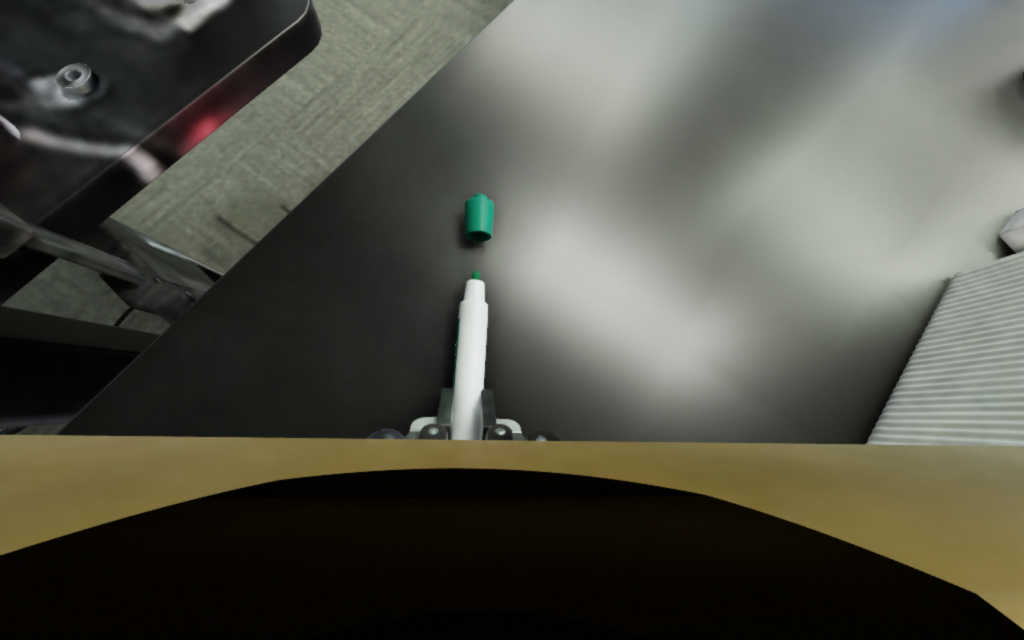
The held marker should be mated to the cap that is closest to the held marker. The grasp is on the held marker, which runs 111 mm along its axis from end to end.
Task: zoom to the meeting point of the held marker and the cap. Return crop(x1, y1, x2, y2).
crop(400, 200, 560, 360)
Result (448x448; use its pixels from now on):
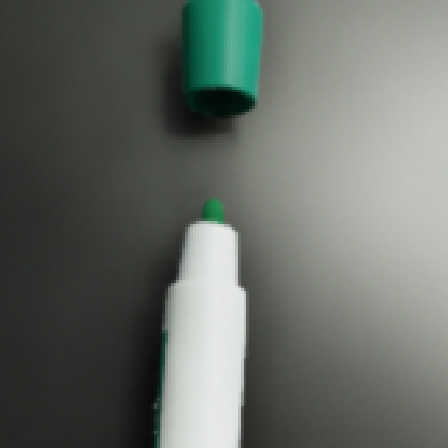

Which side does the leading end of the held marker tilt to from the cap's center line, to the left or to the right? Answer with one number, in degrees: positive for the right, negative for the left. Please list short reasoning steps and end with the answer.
Leading end at (213, 200)
50 mm back along its center line: (197, 422)
If it were straight, that would be at (201, 422)
The difference has a component of 3.3 px to the left
At about 4.72 px/mm, that's 3.3 / 4.72 = 0.7 mm
Its rear end leans asin(0.7 / 50) = 1° that way, so its leading end points to the right
Answer: 1

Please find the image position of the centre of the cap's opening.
(220, 102)

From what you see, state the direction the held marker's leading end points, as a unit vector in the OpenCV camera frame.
[0.04, -0.97, 0.23]

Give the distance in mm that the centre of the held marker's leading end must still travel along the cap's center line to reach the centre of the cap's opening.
23.9 mm

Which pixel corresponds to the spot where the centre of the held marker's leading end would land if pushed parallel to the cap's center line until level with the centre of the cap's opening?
(219, 102)
